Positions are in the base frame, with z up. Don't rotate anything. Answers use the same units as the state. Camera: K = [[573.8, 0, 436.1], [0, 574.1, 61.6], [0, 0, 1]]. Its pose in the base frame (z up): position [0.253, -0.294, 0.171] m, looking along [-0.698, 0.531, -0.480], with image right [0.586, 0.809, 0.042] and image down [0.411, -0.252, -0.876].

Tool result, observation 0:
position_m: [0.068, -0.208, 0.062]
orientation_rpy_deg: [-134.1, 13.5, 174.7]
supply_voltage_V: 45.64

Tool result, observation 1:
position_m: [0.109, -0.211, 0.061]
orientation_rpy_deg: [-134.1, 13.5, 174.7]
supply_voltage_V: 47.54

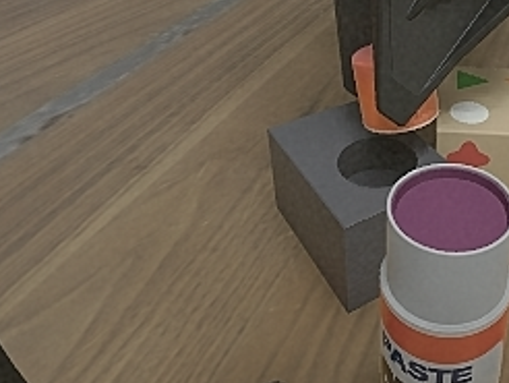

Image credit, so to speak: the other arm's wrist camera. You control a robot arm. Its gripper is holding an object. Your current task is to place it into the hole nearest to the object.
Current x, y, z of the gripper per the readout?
[0.109, -0.211, 0.061]

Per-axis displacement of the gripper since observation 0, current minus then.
[0.041, -0.003, -0.001]

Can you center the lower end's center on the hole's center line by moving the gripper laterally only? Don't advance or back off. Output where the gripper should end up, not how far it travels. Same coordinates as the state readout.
[0.111, -0.222, 0.061]
